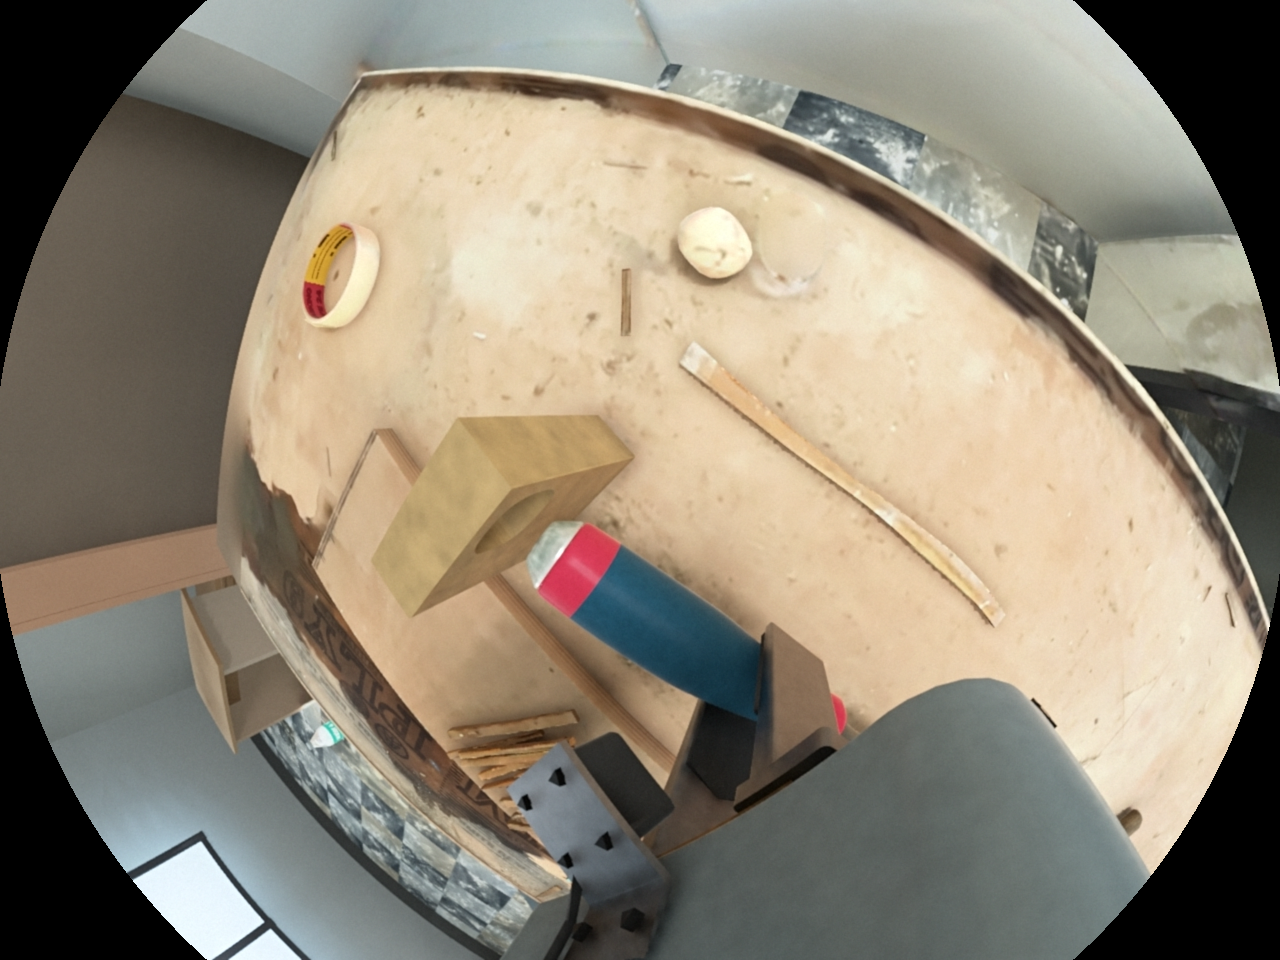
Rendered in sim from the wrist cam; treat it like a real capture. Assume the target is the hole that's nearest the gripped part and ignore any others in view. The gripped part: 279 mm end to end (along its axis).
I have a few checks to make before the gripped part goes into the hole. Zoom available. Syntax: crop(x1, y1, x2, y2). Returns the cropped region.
crop(430, 330, 820, 720)
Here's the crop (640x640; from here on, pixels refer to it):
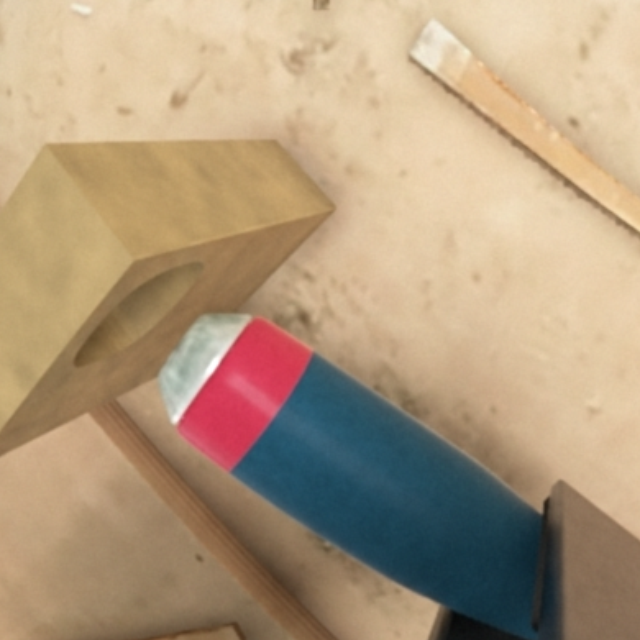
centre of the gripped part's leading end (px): (178, 344)
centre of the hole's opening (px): (139, 314)
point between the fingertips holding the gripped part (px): (543, 569)
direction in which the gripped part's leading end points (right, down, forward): [-0.81, -0.59, -0.03]
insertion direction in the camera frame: [-0.66, -0.74, 0.14]
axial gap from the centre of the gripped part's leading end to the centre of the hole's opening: 10.7 mm
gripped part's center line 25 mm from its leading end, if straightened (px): (251, 431)
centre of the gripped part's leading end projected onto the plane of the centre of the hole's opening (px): (148, 307)

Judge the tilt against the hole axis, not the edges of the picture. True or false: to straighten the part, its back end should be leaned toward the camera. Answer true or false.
true

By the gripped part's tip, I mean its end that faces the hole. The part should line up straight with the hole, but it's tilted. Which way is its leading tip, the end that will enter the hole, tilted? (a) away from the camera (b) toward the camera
b

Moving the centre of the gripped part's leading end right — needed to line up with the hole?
no

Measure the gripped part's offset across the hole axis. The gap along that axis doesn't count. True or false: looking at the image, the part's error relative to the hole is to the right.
True

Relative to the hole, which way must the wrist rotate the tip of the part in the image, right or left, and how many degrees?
Right, 14 degrees

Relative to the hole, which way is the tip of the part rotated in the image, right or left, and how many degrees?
Left, 14 degrees
